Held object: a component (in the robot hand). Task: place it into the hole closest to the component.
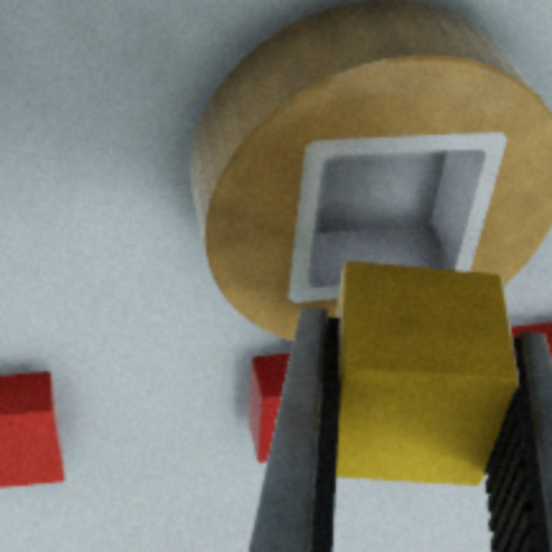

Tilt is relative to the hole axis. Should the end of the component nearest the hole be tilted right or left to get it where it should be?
left
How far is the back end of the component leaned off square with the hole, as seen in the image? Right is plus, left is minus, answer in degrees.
-13°
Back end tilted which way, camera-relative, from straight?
Toward the camera.
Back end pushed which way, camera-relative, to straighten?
Away from the camera.
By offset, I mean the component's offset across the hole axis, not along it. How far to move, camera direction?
9.9 mm toward the camera.
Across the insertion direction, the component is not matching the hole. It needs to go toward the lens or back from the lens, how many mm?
Toward the lens, 9.9 mm.
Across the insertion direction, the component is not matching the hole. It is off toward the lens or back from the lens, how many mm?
Back from the lens, 9.9 mm.
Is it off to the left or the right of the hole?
left
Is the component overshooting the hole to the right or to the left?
left
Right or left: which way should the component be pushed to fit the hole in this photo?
It should be pushed to the right.
